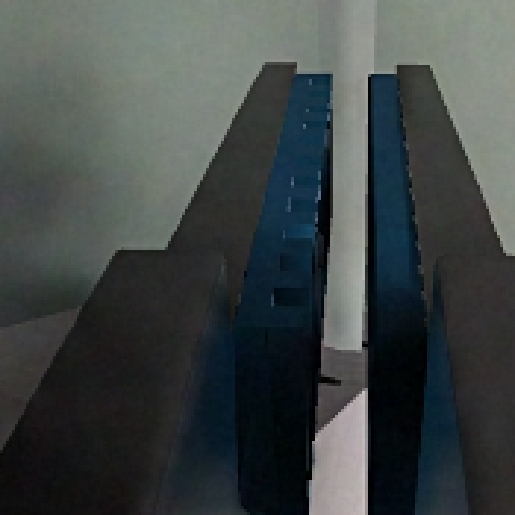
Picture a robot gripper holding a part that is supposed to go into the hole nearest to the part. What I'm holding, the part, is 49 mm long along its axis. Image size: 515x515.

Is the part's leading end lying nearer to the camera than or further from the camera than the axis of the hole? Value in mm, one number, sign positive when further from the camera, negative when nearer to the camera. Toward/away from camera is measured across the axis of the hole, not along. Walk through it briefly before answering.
Leading end at (341, 348), hole at (305, 376)
Gap along the axis ≈ 4.3 mm
Pushed straight in, it lands at (335, 383)
Its miss has a component of 2.3 px nearer to the camera
Scale that way ≈ 2.45 px/mm
Offset = 2.3 / 2.45 = 0.9 mm
So: -0.9
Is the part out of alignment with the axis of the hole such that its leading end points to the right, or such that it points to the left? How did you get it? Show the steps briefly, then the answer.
Leading end at (341, 348)
30 mm back along its center line: (342, 89)
If it were straight, that would be at (380, 91)
The difference has a component of 37.7 px to the left
At about 9.07 px/mm, that's 37.7 / 9.07 = 4.2 mm
Its back end leans asin(4.2 / 30) = 8° that way, so its leading end points to the right
So: Right
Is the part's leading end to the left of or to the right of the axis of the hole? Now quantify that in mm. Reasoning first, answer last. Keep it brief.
Leading end at (341, 348), hole at (305, 376)
Gap along the axis ≈ 4.3 mm
Pushed straight in, it lands at (335, 383)
Its miss has a component of 31.3 px to the right
Scale that way ≈ 8.43 px/mm
Offset = 31.3 / 8.43 = 3.7 mm
So: Right, 3.7 mm
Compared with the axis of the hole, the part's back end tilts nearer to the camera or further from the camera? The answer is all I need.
Nearer
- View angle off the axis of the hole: 73°
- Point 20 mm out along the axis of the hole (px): (329, 210)
